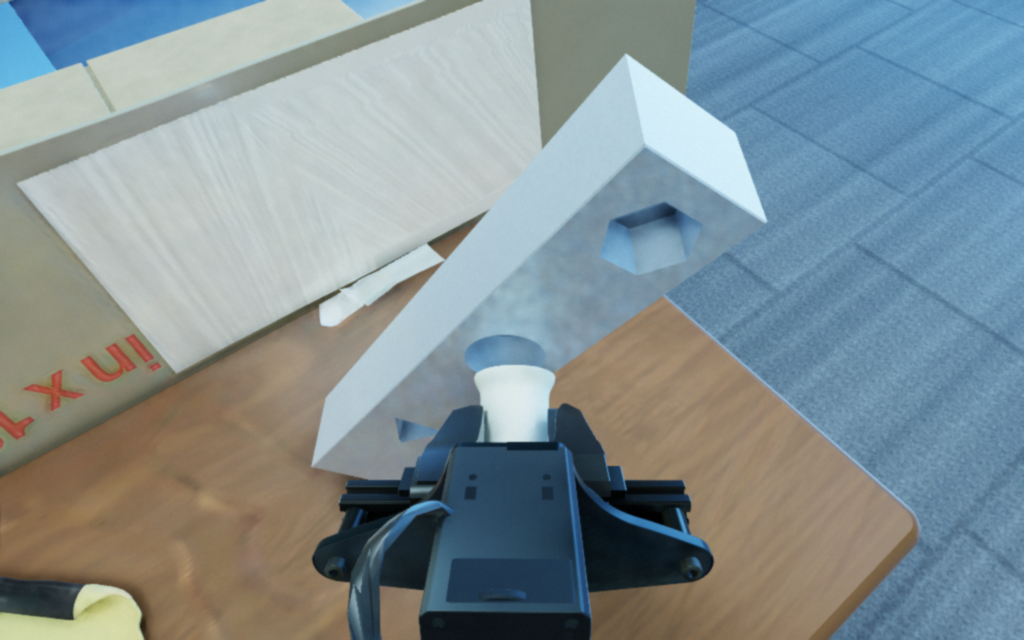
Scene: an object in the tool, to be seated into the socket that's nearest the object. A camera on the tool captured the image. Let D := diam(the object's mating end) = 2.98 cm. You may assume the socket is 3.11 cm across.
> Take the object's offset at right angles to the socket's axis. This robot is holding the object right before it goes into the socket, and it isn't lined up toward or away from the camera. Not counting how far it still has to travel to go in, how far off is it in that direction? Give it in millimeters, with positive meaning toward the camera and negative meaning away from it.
+2 mm

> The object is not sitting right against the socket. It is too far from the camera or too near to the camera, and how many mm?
Too near to the camera, by 2 mm.

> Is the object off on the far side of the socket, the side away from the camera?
No

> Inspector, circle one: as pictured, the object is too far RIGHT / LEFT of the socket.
Right

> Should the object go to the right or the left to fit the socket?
It should go to the left.

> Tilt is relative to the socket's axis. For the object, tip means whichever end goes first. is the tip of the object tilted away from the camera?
no

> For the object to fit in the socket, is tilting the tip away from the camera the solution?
Yes

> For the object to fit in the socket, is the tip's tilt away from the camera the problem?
No
